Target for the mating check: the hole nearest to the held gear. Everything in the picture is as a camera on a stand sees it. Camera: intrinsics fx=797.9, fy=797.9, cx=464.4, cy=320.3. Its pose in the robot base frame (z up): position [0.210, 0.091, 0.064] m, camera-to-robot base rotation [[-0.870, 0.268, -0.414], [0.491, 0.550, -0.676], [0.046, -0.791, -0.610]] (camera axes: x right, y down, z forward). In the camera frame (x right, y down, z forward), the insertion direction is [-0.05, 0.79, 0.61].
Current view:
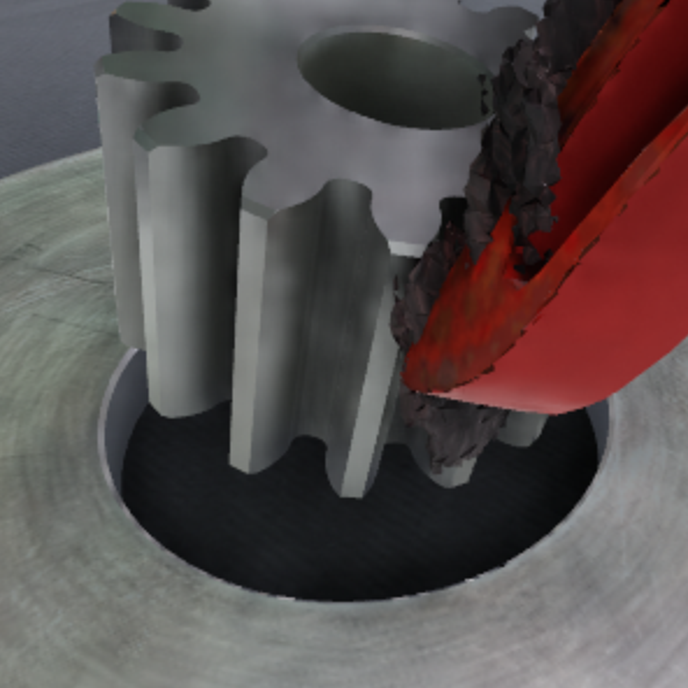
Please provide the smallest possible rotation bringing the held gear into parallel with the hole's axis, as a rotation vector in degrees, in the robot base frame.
[10, 6, 0]
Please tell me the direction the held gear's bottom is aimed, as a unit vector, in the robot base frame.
[0.11, -0.17, -0.98]
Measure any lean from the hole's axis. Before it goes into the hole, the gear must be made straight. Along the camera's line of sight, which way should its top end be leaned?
Away from the camera
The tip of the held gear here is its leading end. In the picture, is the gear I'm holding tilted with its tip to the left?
Yes
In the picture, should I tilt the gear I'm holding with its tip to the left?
No
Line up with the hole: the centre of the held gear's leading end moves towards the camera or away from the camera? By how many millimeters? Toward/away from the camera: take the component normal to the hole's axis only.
away, 0.2 mm
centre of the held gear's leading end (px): (357, 312)
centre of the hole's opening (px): (364, 381)
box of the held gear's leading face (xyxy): [120, 183, 566, 499]
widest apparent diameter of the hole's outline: 504 px
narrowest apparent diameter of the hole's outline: 344 px
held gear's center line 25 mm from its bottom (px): (401, 75)
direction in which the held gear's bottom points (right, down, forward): [-0.22, 0.71, 0.67]
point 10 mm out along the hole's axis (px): (361, 304)
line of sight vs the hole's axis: 48.0°
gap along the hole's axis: 9.2 mm
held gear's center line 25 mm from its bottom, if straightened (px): (345, 55)
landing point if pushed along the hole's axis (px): (360, 383)
